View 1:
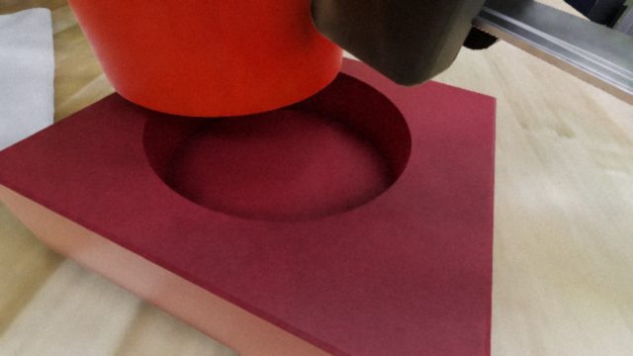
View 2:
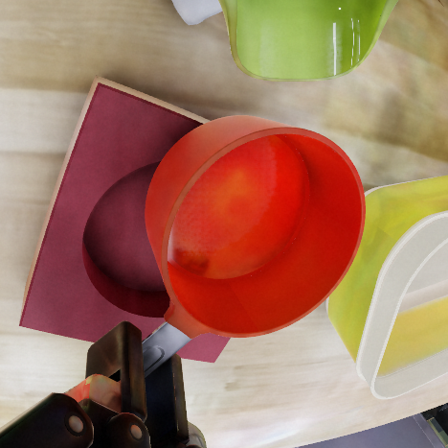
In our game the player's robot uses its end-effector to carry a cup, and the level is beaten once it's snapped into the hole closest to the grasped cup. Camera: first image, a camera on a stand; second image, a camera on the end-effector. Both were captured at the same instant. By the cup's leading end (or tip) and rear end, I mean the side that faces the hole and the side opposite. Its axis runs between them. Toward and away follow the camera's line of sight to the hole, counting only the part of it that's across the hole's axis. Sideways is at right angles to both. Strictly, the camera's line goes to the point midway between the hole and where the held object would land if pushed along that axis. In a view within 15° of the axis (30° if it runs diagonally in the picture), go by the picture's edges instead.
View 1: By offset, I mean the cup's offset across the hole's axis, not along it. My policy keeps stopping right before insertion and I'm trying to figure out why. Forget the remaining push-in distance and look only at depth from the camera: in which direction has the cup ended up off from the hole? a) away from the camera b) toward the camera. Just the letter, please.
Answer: a
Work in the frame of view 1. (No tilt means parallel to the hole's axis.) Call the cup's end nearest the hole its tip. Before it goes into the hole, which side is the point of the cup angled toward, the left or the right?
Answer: It's angled toward the right.
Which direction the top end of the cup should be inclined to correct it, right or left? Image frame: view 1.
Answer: It should be inclined to the right.
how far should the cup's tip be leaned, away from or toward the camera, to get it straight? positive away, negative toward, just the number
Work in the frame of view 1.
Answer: +3°
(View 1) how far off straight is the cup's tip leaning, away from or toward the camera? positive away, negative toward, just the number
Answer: -3°
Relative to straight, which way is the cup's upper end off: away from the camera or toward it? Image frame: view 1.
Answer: Its upper end is off away from the camera.
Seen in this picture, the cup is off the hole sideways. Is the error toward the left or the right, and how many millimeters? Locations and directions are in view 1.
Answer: Toward the left, 14.3 mm
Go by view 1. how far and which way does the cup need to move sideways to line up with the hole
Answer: 14.3 mm right
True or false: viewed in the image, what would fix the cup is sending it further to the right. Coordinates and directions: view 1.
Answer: True
